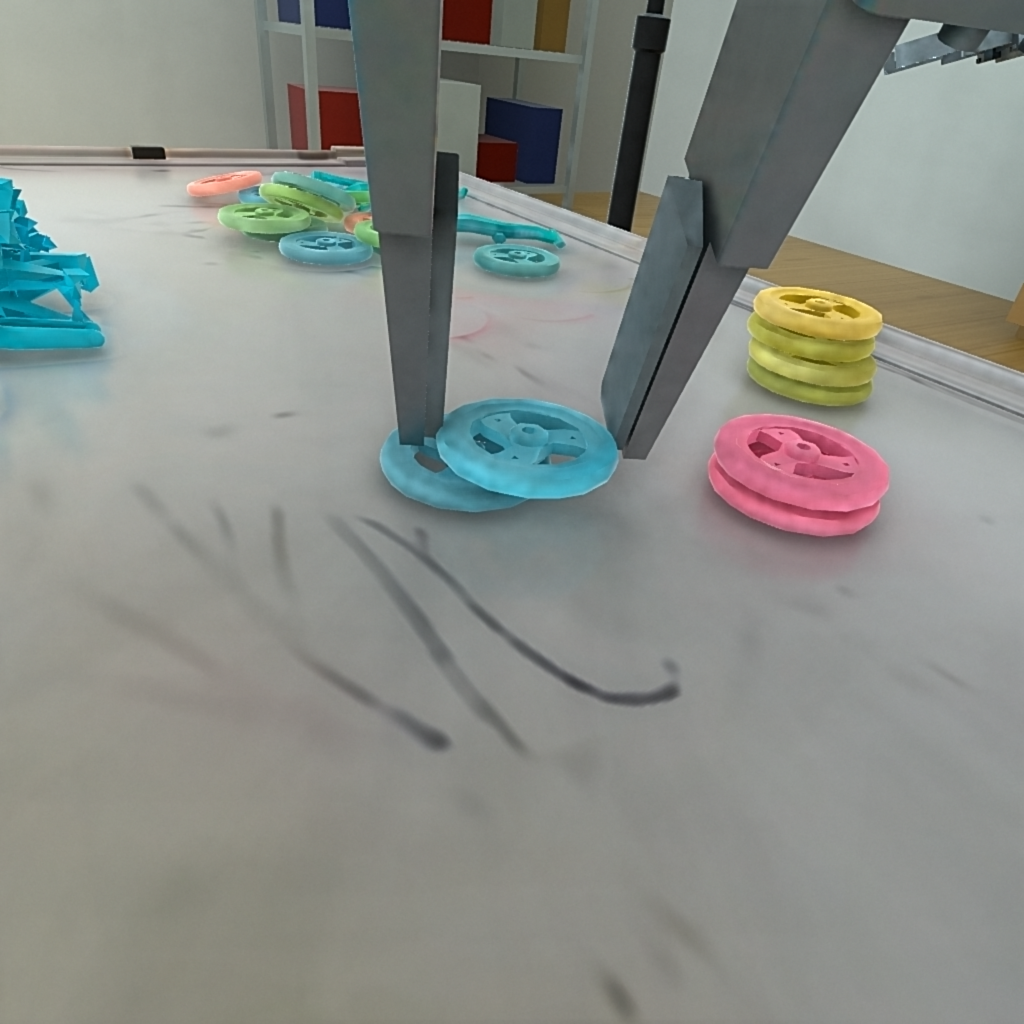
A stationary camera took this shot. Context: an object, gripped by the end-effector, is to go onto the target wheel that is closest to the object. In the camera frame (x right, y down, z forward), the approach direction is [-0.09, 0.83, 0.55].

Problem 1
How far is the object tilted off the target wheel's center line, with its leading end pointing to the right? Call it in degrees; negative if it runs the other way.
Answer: -1
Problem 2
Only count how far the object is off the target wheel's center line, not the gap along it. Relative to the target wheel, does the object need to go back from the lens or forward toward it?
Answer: Back from the lens, 6 mm.
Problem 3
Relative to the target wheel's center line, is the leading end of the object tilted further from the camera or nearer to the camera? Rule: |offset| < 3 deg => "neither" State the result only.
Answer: neither
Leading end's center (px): (525, 456)
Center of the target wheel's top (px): (467, 446)
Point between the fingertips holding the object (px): (524, 415)
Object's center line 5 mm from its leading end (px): (529, 430)
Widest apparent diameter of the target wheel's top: 168 px
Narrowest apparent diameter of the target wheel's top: 80 px
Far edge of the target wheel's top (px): (473, 409)
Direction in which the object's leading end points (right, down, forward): [-0.11, 0.84, 0.53]
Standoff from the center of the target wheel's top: 2 mm
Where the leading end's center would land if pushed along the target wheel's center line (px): (524, 467)
